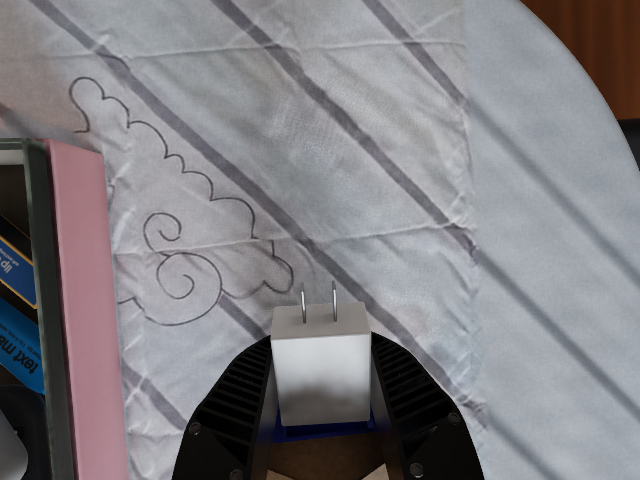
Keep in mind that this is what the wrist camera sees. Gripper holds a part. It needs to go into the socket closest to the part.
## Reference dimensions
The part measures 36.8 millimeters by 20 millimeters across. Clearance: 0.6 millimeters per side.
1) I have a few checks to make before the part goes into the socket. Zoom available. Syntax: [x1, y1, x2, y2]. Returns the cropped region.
[200, 190, 490, 480]
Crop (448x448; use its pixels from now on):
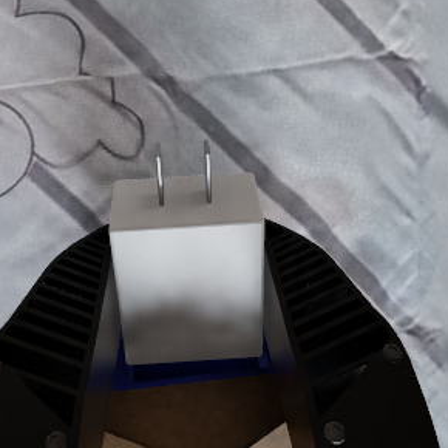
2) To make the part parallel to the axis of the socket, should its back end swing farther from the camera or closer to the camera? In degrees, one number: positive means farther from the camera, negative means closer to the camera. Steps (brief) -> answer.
If it were straight, the part would be seen about 50° from end-on
It's seen about 41° from end-on
Its back end leans 50 - 41 = 9° closer to the camera, so its leading end points farther from the camera
Answer: 9
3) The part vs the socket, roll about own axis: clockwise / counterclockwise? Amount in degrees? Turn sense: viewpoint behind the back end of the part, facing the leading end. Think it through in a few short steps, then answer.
Across its leading end, its midline runs from x=128, y=336 to x=257, y=328
Matched to the socket, that would run from x=128, y=339 to x=257, y=325
So it's rolled about 3° clockwise
Answer: clockwise, 3 degrees
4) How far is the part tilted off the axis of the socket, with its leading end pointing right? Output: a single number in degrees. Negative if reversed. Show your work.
Leading end at x=193, y=332
50 mm back along its center line: x=184, y=188
If it were straight, that would be at x=182, y=172
The difference has a component of 1.4 px right
At about 3.97 px/mm, that's 1.4 / 3.97 = 0.4 mm
Its back end leans asin(0.4 / 50) = 0° that way
Answer: 0
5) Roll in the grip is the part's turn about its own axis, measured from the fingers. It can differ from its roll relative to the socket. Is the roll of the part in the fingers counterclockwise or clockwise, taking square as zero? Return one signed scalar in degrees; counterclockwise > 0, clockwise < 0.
1
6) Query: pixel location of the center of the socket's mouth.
x=195, y=346
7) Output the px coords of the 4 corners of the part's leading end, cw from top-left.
x=129, y=308, x=253, y=300, x=263, y=358, x=126, y=367
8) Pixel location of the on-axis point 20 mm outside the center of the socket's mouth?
x=191, y=286
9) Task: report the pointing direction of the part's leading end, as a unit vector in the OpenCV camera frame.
[0.05, 0.90, 0.44]
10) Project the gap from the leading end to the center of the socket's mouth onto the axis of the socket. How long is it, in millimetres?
4.8 mm
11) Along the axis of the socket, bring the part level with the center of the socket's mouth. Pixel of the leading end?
x=194, y=346
